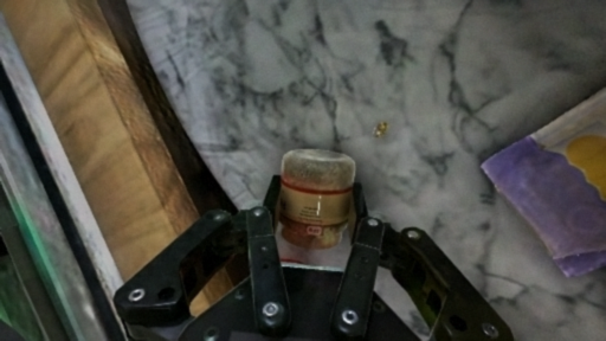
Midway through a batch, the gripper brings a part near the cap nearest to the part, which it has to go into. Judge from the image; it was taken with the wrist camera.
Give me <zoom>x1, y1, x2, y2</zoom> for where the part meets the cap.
<zoom>180, 101, 420, 341</zoom>
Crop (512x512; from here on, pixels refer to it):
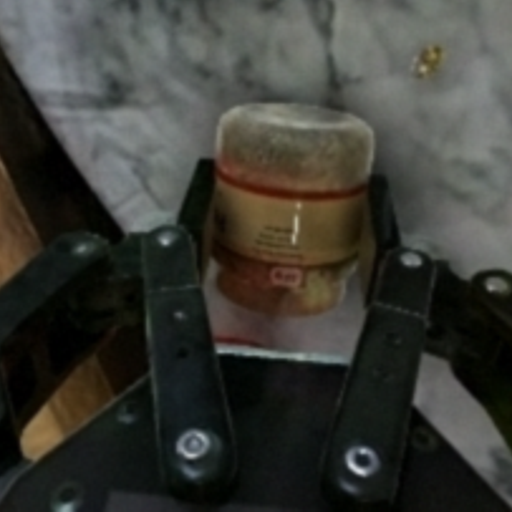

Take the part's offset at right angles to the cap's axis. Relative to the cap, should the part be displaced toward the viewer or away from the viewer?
Away from the viewer

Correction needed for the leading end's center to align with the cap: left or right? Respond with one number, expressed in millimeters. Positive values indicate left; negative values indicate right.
14.0

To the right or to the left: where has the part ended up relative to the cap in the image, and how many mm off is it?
To the right, 14.0 mm

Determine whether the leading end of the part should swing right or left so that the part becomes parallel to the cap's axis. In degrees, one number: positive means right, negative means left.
-0.6

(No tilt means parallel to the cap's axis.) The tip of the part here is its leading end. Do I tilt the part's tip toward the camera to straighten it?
Yes.
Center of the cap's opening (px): (226, 369)
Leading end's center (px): (279, 283)
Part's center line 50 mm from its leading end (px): (296, 125)
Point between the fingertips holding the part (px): (288, 190)
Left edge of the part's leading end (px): (216, 277)
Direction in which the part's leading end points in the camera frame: [-0.09, 0.96, 0.25]
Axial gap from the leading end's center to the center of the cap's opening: 32.9 mm
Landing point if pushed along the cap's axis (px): (268, 380)
